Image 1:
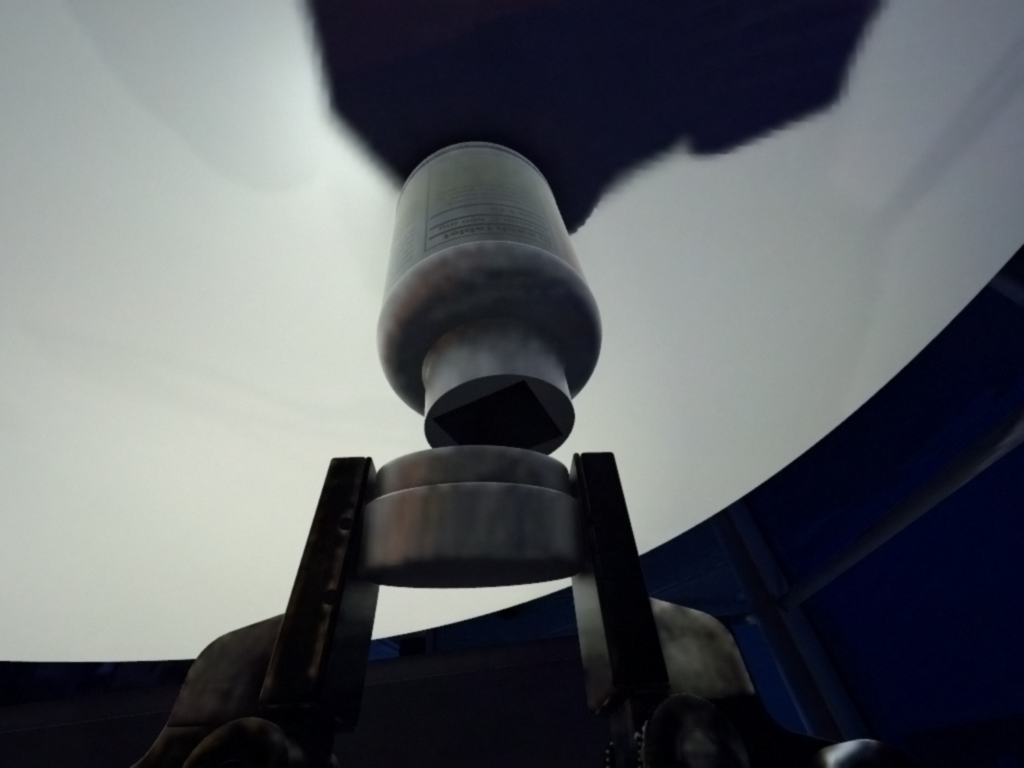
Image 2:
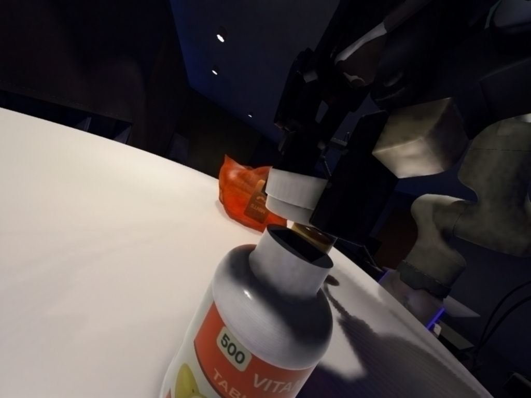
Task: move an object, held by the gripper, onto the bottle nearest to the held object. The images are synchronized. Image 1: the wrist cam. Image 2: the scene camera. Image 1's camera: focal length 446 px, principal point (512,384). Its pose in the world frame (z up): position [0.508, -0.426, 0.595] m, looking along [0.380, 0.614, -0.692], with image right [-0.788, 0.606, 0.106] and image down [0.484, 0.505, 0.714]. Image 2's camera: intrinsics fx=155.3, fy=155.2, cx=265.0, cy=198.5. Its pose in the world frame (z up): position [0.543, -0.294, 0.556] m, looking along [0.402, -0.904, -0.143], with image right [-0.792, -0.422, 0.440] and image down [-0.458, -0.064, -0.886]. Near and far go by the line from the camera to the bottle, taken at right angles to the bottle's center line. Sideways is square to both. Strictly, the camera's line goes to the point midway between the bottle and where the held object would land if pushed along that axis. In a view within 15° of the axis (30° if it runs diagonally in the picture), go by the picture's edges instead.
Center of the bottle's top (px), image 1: (500,427)
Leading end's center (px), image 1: (474,481)
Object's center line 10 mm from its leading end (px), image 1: (474,534)
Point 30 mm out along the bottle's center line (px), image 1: (516,569)
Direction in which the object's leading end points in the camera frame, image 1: [-0.04, -0.87, 0.50]
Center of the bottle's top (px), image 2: (298,242)
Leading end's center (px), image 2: (303,212)
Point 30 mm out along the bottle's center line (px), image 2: (332,181)
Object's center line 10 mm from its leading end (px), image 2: (308,192)
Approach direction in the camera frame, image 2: [-0.44, 0.89, 0.14]
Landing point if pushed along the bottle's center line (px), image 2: (291,235)
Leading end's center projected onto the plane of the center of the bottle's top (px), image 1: (471,430)
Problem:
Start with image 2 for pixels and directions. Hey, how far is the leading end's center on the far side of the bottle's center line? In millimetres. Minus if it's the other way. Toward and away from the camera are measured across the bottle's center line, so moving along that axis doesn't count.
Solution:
4.3
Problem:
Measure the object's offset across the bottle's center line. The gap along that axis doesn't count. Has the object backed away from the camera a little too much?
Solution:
Yes
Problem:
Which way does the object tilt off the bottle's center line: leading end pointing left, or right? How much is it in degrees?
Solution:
12.7° right
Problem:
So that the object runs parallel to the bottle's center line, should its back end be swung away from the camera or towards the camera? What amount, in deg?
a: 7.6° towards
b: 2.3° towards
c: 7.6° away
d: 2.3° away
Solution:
c
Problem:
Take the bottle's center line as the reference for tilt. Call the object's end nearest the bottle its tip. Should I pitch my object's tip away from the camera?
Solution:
No.
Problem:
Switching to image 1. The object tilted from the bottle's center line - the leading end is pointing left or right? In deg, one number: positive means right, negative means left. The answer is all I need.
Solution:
3.7
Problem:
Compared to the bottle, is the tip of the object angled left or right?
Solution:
Right.
